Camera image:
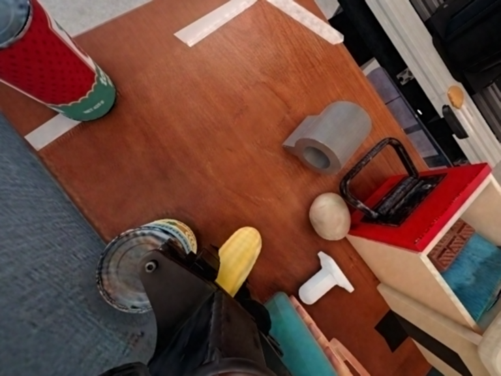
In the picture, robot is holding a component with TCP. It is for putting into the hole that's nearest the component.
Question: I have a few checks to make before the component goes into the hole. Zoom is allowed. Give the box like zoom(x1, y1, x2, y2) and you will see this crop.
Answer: zoom(160, 70, 390, 300)
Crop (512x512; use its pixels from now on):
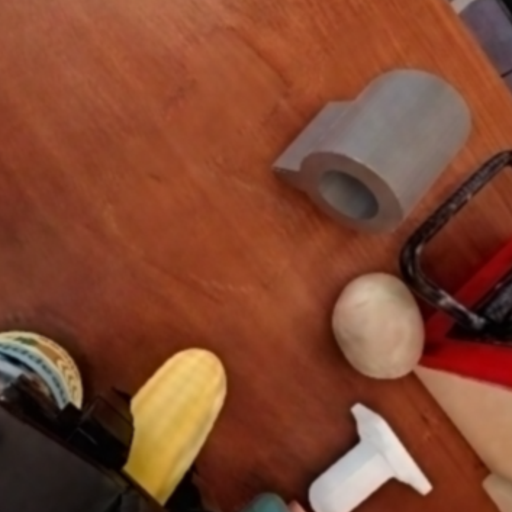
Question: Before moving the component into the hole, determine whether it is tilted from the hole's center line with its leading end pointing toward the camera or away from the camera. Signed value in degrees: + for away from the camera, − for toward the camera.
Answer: +21.0
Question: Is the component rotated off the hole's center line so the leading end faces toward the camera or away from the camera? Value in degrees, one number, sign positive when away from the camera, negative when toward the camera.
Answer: +21.0
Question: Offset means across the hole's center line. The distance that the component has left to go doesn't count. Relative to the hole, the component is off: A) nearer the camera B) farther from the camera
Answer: A
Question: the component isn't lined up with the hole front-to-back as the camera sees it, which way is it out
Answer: forward, toward the camera
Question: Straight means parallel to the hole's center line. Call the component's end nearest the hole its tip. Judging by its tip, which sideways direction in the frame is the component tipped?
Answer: Left
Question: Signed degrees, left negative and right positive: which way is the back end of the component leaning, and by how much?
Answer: +4.2°
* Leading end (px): [213, 355]
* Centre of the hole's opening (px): [346, 196]
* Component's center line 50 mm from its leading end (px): [134, 466]
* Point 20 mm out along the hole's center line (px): [320, 226]
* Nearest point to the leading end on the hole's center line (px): [213, 355]
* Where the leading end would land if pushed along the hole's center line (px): [348, 193]
